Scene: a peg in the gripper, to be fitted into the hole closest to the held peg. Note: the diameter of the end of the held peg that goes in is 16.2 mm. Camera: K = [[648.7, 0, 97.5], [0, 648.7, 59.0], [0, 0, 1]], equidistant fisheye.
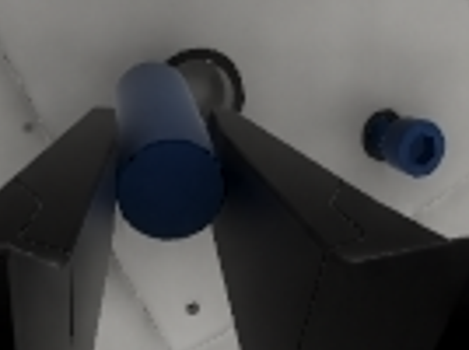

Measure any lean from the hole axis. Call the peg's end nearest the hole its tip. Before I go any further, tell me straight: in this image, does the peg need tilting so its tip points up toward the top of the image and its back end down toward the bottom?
No
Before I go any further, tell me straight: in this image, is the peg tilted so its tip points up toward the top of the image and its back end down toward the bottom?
Yes
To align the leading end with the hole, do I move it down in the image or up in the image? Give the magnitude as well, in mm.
Down, 0.6 mm
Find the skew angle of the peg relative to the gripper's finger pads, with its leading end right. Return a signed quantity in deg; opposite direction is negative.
0.1
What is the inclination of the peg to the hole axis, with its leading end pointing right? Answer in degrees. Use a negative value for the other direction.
5.9
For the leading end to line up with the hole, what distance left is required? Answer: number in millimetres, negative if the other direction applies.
-11.0
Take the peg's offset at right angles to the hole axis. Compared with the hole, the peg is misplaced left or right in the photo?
Left
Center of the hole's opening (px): [197, 97]
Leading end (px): [151, 97]
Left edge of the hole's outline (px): [159, 98]
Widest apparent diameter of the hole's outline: 76 px
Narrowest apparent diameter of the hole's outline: 72 px
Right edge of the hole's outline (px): [234, 96]
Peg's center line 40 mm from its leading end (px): [166, 165]
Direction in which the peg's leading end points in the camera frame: [0.02, -0.21, 0.98]
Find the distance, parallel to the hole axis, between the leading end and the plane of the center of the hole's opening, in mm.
Unclear from nearly end-on: roughly 0 to 16 mm. A side view would settle it.
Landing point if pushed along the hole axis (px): [149, 95]
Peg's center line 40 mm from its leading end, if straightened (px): [193, 123]
